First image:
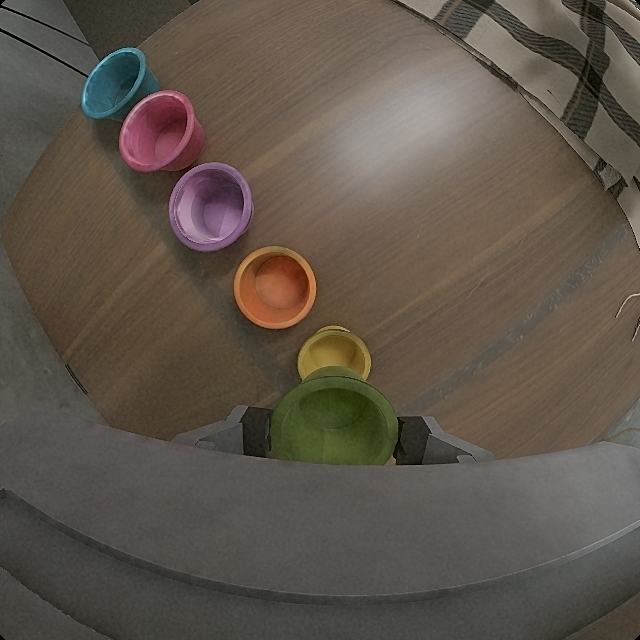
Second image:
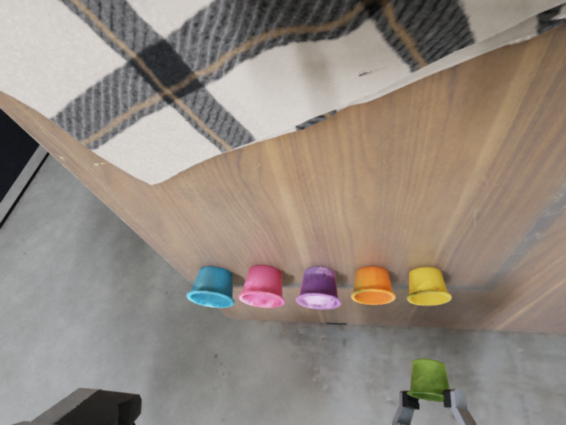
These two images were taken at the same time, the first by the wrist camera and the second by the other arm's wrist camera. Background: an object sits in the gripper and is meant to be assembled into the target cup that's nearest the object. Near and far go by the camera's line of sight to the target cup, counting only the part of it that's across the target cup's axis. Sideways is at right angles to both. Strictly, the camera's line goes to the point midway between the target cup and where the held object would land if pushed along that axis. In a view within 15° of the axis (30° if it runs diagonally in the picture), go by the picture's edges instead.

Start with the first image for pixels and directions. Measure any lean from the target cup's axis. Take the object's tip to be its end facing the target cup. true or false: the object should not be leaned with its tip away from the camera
true
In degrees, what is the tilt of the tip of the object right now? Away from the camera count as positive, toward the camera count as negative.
+5°
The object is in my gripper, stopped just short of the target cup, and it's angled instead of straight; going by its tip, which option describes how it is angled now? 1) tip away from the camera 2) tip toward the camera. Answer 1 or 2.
1
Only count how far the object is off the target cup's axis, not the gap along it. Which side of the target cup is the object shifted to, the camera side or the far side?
The camera side, 14.8 mm.
